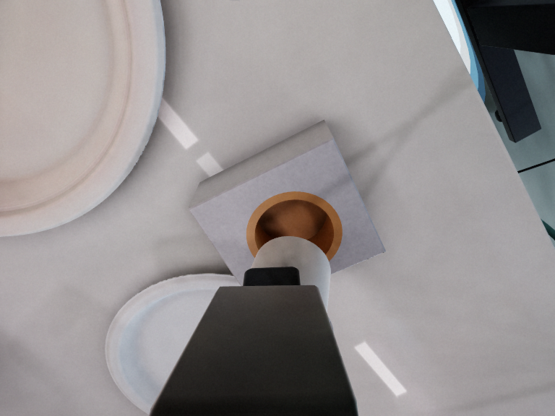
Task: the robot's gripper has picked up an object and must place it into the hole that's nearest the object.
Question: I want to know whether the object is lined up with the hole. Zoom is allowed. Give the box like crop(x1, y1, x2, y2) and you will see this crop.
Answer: crop(210, 170, 370, 330)
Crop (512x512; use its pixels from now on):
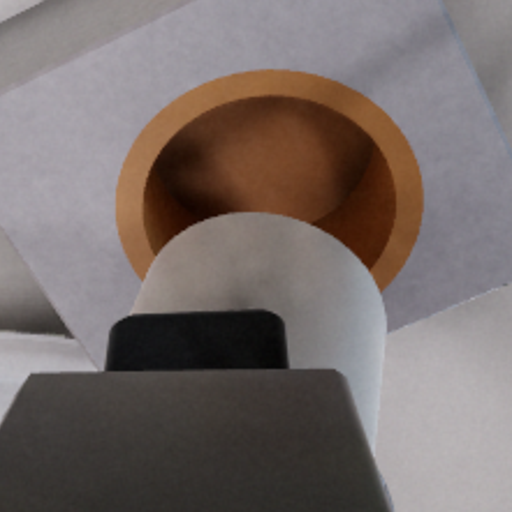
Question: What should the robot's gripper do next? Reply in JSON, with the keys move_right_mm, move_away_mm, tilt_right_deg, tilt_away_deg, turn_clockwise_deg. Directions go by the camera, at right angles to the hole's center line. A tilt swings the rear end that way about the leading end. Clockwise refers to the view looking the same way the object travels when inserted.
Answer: {"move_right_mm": 2.5, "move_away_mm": -7.4, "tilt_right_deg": 11, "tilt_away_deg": 1, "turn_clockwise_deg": 0}
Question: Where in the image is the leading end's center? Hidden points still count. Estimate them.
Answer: (262, 315)
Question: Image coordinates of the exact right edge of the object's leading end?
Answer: (386, 318)
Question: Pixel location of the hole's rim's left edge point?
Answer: (143, 220)
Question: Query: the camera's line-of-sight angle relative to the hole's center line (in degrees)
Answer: 30°
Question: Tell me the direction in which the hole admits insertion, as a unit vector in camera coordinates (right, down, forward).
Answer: [-0.01, -0.44, 0.90]
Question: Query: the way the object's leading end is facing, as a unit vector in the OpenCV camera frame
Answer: [0.18, -0.43, 0.88]
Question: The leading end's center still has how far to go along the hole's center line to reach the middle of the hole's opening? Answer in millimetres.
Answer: 19.6 mm
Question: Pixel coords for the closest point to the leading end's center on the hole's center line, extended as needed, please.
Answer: (275, 274)
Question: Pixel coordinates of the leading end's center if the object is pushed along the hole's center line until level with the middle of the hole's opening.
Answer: (257, 249)
